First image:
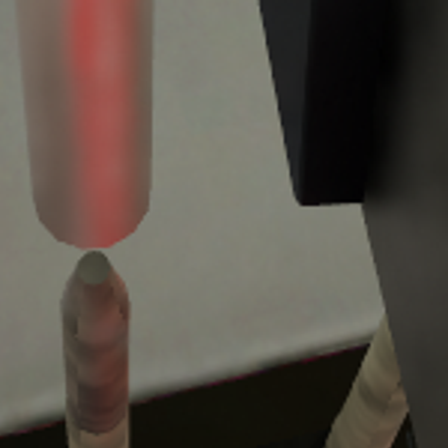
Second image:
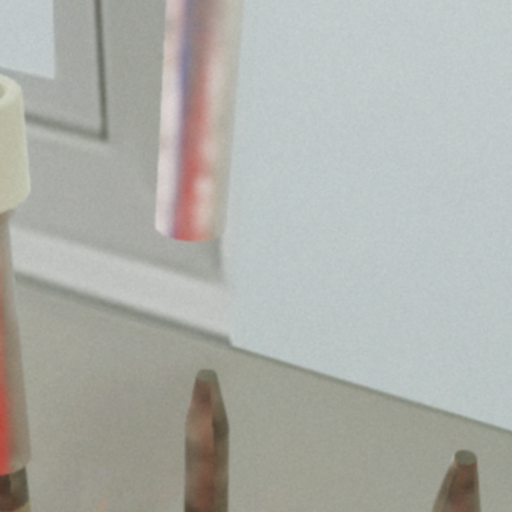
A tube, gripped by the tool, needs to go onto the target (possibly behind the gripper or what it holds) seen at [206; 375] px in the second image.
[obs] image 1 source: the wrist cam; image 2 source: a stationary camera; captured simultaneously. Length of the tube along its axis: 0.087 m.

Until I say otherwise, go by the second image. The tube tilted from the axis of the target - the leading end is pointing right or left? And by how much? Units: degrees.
Left, 3°

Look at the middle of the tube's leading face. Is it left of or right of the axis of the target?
Left

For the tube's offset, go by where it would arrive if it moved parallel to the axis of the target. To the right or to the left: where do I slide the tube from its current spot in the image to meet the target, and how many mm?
To the right, 2.9 mm

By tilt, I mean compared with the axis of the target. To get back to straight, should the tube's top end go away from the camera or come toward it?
Toward

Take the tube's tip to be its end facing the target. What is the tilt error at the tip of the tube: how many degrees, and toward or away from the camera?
5° toward the camera

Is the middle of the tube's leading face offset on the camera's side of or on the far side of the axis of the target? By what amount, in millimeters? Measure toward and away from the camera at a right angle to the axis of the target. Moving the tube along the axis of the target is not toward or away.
Camera's side, 3.6 mm
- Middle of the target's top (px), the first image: [94, 267]
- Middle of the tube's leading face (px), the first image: [91, 189]
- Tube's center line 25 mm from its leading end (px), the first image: [86, 43]
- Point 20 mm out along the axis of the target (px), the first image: [92, 199]
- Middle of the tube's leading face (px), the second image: [190, 226]
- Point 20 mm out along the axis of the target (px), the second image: [207, 284]
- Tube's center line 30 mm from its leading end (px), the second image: [201, 53]
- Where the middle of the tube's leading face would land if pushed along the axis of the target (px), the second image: [191, 386]
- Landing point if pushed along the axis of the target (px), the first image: [95, 308]
